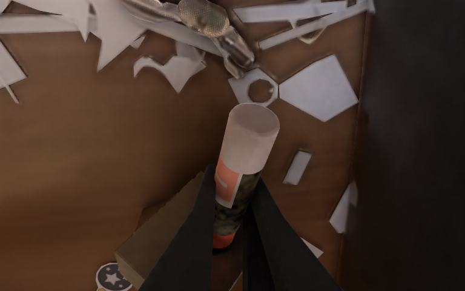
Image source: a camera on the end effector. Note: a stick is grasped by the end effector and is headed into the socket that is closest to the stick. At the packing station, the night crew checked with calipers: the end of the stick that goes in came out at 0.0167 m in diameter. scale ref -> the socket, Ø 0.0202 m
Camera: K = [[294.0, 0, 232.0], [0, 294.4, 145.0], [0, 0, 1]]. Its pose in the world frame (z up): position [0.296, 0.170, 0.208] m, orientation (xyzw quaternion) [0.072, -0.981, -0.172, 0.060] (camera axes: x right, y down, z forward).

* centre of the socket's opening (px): (214, 235)
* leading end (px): (217, 234)
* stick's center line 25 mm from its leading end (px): (226, 208)
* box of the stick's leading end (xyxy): [202, 220, 233, 249]
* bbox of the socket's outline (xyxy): [195, 218, 232, 253]
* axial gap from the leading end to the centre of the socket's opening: 3.1 mm
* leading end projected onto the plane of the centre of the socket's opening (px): (217, 236)
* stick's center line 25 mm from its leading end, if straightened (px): (225, 211)

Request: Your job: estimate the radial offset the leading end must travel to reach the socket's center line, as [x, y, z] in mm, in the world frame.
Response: [1.6, -0.4, -0.6]

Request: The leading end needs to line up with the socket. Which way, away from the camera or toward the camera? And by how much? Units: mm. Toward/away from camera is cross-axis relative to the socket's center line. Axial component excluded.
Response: 0.3 mm away

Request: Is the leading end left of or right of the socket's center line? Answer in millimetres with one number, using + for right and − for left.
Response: +1.8

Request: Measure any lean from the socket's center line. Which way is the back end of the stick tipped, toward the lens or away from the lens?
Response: Away from the lens

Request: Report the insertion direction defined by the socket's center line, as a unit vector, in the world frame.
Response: [0.00, 0.88, -0.48]
